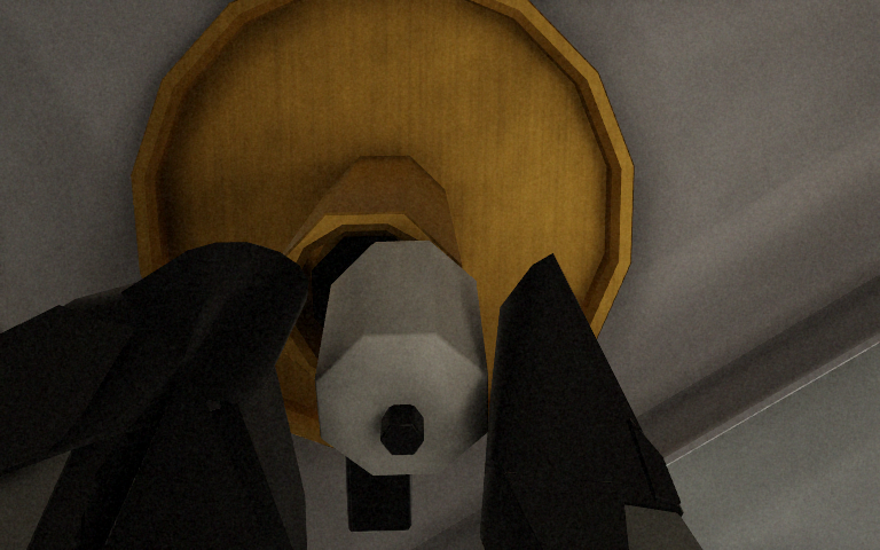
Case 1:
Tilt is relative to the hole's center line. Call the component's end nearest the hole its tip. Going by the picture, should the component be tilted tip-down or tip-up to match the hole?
tip-down

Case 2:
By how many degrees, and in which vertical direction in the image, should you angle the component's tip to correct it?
14° down

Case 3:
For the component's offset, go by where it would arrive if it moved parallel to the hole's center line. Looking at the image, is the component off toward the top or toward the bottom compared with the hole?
It's off toward the top of the image.

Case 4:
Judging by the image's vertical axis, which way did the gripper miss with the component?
Up

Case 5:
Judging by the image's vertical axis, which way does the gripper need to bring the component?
Down

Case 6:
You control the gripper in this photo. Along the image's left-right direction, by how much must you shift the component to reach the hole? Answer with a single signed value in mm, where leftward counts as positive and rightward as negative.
+5 mm

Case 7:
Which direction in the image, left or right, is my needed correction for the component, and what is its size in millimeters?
Left, 5 mm
